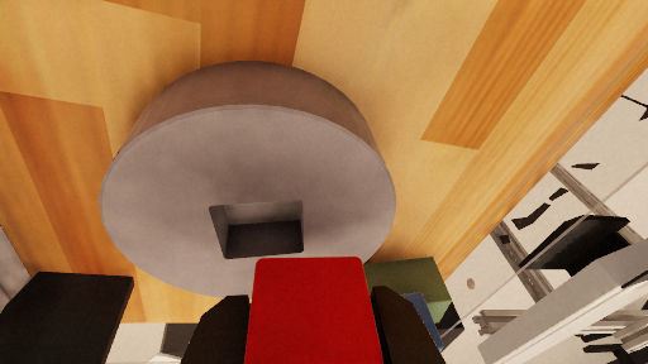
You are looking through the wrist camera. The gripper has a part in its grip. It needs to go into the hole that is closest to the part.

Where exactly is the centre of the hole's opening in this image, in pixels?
(260, 231)

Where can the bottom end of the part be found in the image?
(308, 283)

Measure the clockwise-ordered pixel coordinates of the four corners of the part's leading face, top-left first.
(256, 255), (361, 254), (349, 305), (262, 308)

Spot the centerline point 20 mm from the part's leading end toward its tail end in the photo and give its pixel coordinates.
(310, 352)

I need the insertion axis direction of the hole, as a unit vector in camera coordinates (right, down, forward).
[-0.13, -0.66, 0.74]

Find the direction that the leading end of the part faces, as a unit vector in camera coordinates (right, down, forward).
[-0.07, -0.65, 0.76]

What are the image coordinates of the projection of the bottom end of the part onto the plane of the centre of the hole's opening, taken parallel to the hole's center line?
(302, 226)

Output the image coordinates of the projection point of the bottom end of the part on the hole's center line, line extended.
(259, 290)

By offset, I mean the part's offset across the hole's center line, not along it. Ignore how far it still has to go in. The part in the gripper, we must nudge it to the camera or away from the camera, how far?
Away from the camera, 1.4 mm.

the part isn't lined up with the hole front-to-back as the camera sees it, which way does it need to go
back, away from the camera

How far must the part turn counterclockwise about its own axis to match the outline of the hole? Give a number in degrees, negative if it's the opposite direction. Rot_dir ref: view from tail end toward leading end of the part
2

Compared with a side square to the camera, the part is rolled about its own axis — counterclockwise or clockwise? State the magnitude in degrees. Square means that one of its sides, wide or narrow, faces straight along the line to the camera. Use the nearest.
Clockwise, 3 degrees

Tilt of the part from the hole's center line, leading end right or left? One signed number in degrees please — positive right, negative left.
4
